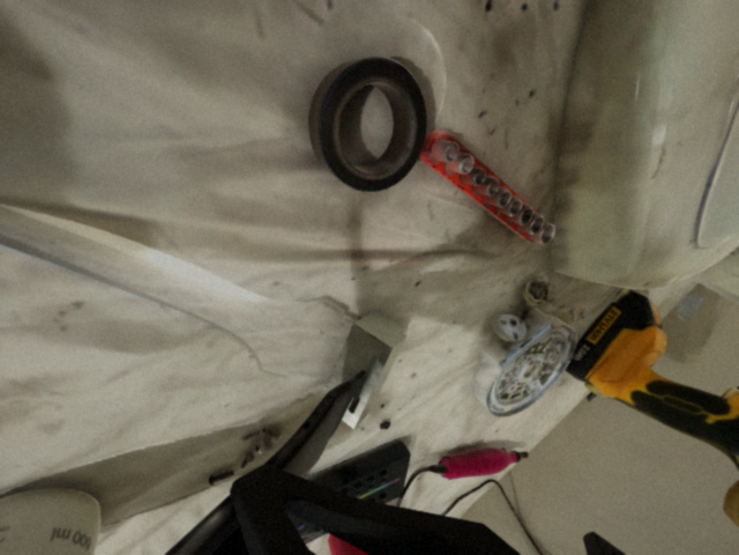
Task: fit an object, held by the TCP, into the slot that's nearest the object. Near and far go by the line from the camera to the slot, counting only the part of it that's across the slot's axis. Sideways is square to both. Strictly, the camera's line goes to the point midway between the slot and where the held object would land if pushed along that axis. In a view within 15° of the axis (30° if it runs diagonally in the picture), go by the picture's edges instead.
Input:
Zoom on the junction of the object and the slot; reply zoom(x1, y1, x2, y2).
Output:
zoom(80, 205, 430, 555)
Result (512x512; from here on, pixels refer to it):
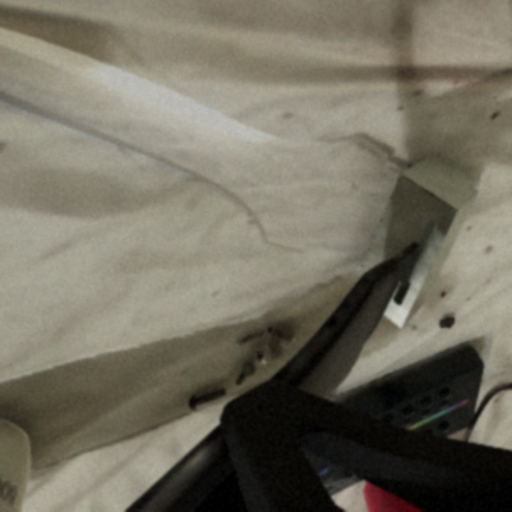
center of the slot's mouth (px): [414, 263]
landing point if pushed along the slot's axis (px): [409, 272]
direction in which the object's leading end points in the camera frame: [0.33, -0.02, 0.94]
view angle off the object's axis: 31 degrees
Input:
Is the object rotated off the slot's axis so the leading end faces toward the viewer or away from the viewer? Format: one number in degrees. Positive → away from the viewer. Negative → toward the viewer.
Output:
+11
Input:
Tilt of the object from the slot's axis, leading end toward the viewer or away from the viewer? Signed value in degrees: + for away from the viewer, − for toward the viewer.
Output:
+11
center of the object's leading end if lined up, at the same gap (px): [400, 276]
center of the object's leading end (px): [395, 285]
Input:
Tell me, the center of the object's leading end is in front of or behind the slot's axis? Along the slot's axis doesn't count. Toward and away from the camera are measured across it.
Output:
behind
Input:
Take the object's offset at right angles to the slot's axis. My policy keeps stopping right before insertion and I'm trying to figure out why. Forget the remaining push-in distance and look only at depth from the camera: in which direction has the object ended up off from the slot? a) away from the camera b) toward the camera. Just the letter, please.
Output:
a
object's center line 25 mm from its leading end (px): [368, 312]
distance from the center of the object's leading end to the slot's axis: 5.0 mm
